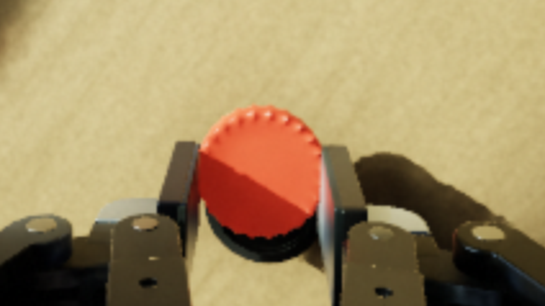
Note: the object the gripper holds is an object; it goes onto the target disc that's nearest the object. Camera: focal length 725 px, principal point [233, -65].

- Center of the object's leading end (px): [261, 165]
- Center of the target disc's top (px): [264, 205]
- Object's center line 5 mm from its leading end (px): [261, 173]
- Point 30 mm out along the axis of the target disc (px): [249, 267]
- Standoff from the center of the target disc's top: 5.7 mm
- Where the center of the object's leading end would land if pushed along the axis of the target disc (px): [263, 156]
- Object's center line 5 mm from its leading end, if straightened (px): [258, 173]

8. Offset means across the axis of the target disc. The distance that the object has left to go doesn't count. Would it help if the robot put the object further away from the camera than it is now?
Yes

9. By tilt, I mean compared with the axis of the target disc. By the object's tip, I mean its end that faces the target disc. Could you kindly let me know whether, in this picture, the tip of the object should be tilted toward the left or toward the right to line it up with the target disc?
The tip should be tilted toward the right.

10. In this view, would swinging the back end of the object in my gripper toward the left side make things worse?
No

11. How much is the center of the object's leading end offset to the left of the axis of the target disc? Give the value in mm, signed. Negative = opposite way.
+3.2
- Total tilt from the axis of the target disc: 7°
